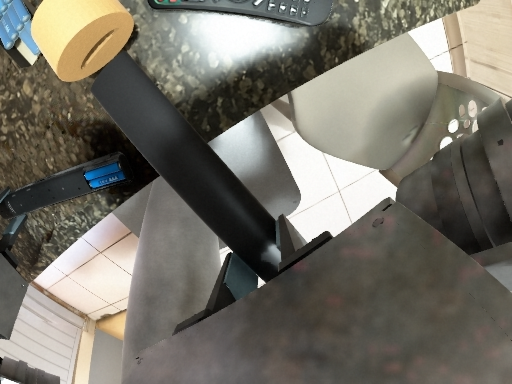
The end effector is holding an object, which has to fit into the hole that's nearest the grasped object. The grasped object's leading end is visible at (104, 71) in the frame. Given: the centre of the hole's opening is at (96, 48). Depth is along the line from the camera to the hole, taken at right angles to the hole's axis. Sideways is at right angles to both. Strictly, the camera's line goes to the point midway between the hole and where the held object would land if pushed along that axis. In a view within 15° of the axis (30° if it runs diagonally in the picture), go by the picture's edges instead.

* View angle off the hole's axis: 60°
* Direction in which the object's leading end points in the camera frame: [-0.64, -0.73, -0.23]
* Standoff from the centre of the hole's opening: 17.9 mm
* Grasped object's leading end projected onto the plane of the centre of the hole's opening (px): (91, 54)

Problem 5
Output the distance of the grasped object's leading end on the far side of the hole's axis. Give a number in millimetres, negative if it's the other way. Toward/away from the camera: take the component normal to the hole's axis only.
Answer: 2.8

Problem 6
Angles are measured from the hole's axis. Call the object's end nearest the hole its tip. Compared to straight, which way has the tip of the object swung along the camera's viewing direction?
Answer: Away from the camera

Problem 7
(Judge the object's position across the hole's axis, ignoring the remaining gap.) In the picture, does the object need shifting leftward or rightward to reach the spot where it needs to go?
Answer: It needs shifting rightward.

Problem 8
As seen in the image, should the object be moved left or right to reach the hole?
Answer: Right
